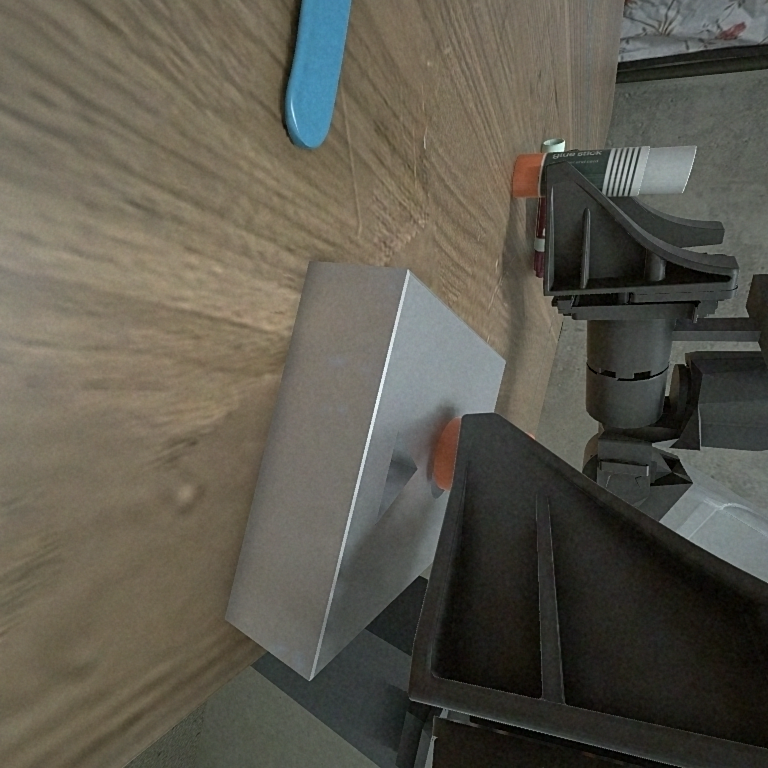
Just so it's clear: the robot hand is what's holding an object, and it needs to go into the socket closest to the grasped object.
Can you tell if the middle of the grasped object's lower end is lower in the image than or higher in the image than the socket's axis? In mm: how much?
higher, 3.6 mm
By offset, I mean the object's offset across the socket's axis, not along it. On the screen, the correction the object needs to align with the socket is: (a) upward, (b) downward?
(b) downward
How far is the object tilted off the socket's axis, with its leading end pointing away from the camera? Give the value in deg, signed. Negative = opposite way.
8
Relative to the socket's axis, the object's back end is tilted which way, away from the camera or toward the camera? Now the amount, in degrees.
toward, 8°
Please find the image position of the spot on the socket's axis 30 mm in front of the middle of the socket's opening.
(523, 485)
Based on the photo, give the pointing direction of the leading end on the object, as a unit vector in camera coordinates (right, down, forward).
[-0.81, -0.17, 0.57]
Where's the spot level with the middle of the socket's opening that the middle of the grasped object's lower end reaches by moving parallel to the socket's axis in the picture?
(440, 448)
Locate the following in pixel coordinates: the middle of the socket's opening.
(446, 460)
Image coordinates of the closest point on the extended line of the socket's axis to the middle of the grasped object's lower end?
(457, 464)
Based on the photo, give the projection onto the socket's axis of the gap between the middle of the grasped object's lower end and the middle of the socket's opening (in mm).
4.5 mm
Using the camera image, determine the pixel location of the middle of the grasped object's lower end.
(451, 452)
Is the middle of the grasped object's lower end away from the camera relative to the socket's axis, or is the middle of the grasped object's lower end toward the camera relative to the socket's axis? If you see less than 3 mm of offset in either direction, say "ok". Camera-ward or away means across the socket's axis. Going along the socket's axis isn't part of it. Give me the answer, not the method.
toward
